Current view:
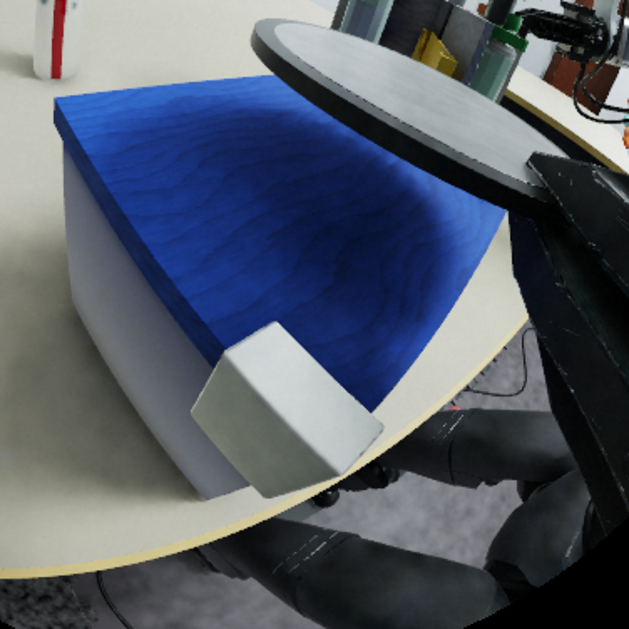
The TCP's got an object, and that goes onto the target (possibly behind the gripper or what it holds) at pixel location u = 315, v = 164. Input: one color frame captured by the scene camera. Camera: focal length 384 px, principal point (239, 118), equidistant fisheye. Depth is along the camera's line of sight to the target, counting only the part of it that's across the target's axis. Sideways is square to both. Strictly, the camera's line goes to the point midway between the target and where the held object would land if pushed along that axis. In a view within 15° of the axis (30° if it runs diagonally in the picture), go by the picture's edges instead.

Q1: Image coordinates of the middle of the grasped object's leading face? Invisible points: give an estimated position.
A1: (432, 104)

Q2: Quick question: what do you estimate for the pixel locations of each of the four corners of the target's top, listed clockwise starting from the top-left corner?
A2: (53, 96), (305, 71), (509, 208), (327, 461)

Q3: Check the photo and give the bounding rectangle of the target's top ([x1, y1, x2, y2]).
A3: [53, 71, 509, 461]

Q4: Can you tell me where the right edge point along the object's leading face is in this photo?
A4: (577, 183)

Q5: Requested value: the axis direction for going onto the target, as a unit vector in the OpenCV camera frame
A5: [-0.25, 0.85, 0.46]

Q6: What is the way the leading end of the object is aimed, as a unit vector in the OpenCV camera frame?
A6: [-0.29, 0.87, 0.40]

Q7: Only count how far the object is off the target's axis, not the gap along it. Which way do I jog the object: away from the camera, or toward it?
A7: away

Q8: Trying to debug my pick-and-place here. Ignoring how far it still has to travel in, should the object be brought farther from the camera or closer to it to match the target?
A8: Farther

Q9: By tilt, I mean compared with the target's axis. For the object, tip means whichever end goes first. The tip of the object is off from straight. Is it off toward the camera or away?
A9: toward

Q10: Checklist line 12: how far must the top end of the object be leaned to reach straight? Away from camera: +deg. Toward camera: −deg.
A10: -4°

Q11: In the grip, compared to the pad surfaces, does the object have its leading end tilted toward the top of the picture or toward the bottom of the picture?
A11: down

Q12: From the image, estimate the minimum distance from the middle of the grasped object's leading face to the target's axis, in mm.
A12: 24 mm

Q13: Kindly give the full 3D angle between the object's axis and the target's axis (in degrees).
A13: 5°
